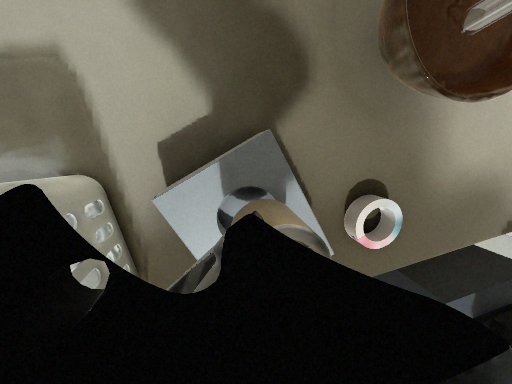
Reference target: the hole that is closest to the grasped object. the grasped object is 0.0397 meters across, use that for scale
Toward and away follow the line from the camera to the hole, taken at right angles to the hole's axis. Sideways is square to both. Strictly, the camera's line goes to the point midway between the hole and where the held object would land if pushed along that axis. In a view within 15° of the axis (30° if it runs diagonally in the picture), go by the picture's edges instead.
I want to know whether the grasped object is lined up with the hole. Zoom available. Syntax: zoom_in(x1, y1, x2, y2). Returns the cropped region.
zoom_in(180, 150, 310, 280)
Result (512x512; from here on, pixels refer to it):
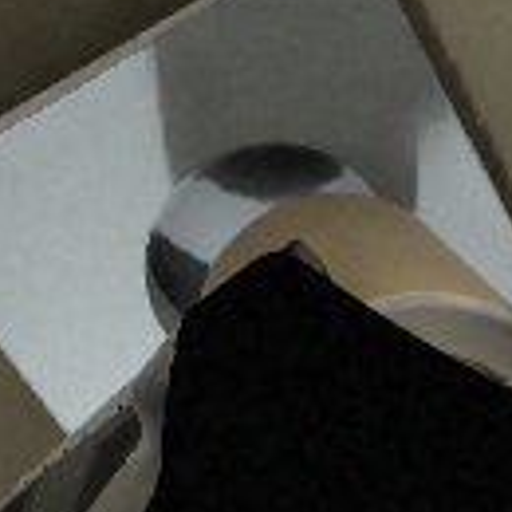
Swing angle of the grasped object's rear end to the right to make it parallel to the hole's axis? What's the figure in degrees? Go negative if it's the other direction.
2
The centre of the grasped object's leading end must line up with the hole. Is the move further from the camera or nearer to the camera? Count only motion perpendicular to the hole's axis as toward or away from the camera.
nearer
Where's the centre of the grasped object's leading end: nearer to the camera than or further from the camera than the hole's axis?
further
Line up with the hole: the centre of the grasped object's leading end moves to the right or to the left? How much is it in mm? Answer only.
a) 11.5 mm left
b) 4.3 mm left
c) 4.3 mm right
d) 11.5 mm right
b
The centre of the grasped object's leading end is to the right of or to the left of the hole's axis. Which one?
right
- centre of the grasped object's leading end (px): x=332, y=324
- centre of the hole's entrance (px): x=272, y=266
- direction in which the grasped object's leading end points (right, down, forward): [-0.15, -0.21, 0.97]
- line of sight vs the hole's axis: 21°
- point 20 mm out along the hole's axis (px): x=292, y=312
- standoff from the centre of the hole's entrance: 17.8 mm
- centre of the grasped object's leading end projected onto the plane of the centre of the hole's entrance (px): x=309, y=282
